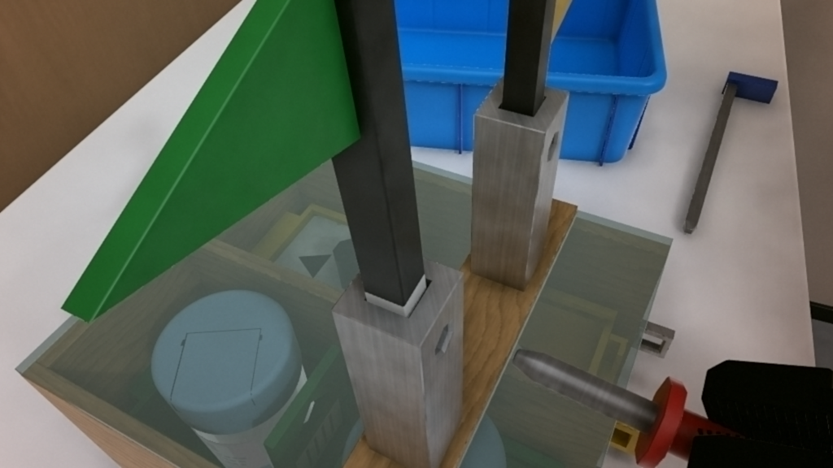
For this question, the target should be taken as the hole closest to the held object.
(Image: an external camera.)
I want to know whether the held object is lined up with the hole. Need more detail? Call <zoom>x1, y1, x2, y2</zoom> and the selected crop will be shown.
<zoom>390, 178, 680, 468</zoom>
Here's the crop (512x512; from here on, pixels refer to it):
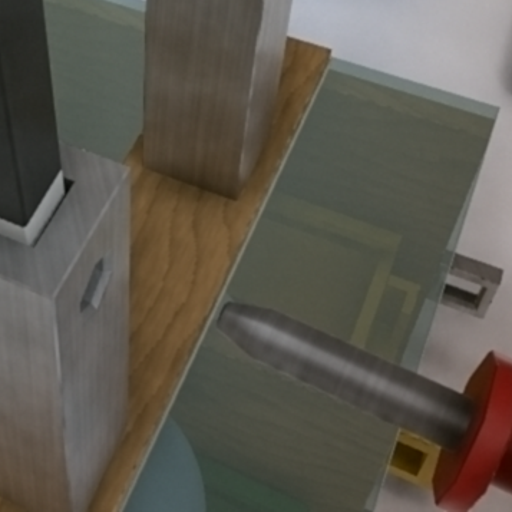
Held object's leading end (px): [220, 314]
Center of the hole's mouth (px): [95, 287]
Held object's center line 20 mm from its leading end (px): [396, 395]

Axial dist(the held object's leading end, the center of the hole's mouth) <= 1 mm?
No
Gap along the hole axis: 15 mm
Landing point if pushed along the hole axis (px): [94, 263]
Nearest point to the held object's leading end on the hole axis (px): [217, 337]

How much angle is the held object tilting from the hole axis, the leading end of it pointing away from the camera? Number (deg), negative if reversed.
-4

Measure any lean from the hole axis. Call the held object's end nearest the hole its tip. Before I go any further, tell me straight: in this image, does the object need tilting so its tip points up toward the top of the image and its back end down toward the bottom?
No

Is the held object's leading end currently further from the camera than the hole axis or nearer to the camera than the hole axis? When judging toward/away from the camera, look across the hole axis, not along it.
Nearer

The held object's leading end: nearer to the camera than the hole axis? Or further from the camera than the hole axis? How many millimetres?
4 mm nearer
